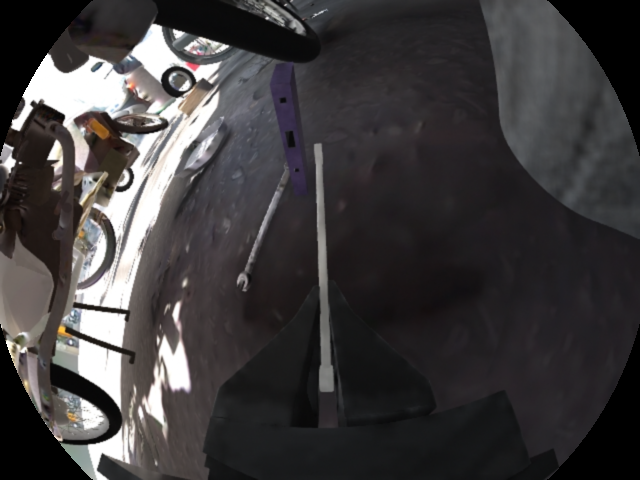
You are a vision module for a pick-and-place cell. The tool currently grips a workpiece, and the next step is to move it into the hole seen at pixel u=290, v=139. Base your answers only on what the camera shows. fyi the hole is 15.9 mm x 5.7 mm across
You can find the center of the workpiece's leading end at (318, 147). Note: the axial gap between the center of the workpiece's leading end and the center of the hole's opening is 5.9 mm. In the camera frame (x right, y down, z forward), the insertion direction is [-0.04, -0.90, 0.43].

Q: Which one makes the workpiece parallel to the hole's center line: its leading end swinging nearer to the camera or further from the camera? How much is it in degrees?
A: 2.0° nearer

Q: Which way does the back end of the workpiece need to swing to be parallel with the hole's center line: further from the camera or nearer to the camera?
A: further

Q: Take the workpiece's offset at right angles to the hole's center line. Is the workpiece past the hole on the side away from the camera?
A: Yes

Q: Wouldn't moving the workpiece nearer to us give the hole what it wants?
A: Yes

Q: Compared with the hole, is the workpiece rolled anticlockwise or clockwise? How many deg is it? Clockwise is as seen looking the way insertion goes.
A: 1.6° anticlockwise

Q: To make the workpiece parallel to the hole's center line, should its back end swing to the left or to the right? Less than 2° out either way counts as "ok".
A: ok
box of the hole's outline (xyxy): [284, 130, 295, 147]
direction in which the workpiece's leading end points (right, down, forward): [-0.03, -0.89, 0.46]
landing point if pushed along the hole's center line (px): (318, 142)
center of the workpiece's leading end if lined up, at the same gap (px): (290, 144)
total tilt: 2.2°
